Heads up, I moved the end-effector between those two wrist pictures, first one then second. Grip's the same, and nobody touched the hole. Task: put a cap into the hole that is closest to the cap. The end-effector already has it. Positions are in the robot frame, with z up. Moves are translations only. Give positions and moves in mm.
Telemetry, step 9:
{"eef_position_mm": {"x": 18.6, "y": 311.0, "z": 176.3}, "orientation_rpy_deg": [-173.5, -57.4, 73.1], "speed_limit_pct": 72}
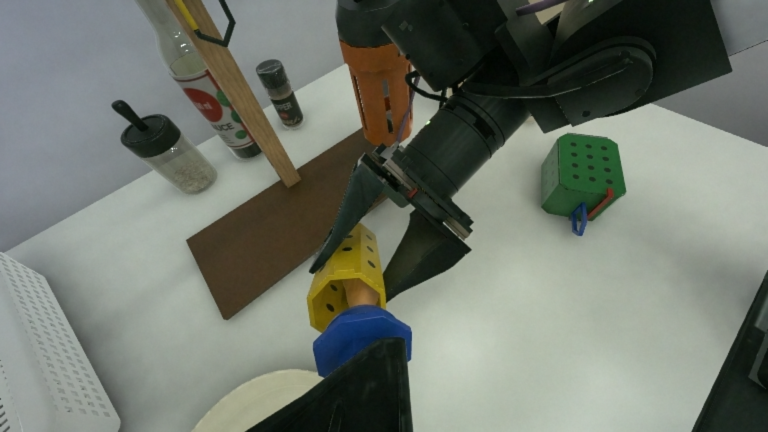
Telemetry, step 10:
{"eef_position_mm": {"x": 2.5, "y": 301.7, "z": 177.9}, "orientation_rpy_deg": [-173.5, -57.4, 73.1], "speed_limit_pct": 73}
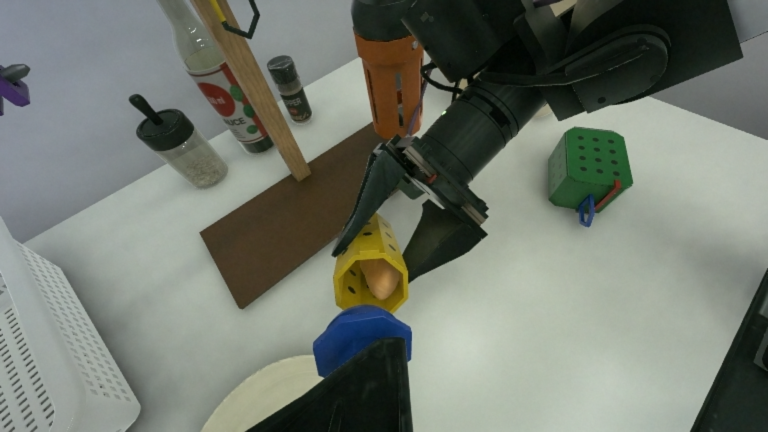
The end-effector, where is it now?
{"x": 2.5, "y": 301.7, "z": 177.9}
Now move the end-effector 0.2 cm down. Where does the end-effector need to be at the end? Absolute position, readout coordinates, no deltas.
{"x": 2.5, "y": 301.7, "z": 175.9}
